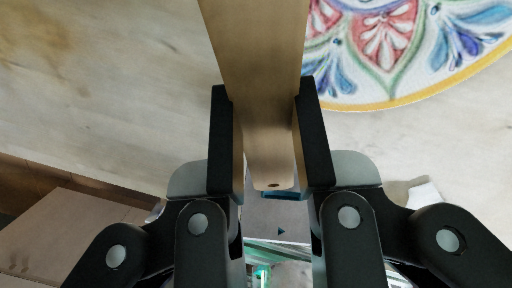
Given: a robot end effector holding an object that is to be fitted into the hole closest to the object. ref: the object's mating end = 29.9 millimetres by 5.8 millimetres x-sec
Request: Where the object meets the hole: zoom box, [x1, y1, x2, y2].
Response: [230, 100, 350, 220]
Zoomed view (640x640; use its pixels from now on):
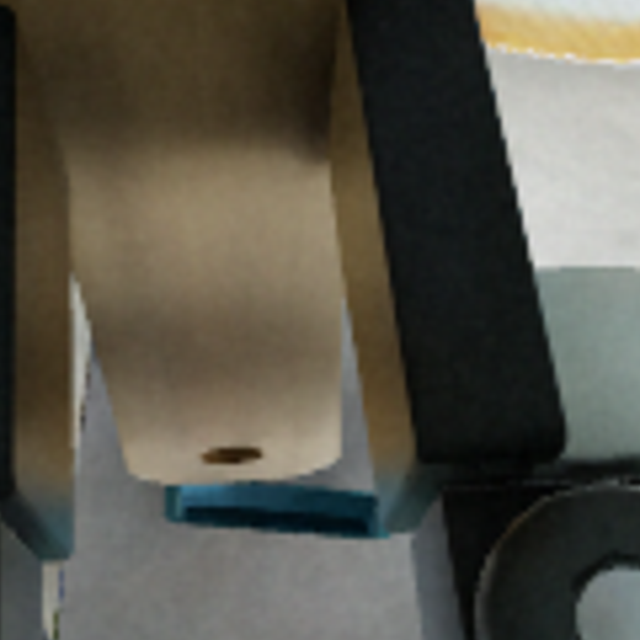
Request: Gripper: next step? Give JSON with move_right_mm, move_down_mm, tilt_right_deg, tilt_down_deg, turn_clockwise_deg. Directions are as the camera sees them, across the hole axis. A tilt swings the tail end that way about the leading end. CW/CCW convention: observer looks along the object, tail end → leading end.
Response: {"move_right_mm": 6.6, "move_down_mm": 4.6, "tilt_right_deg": 1, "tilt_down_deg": 0, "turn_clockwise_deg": 8}
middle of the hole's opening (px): x=277, y=507
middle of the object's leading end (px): x=233, y=463
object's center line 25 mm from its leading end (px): x=229, y=408
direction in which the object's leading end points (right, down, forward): [0.09, 0.46, 0.88]
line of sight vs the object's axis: 16°
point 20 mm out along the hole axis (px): x=282, y=472
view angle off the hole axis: 14°
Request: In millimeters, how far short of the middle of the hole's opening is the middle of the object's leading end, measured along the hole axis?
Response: Can't tell exactly when looking along the axis: probably 3 to 22 mm. A look from the side would settle it.
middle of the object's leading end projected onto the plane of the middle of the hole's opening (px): x=233, y=478
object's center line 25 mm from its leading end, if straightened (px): x=233, y=410
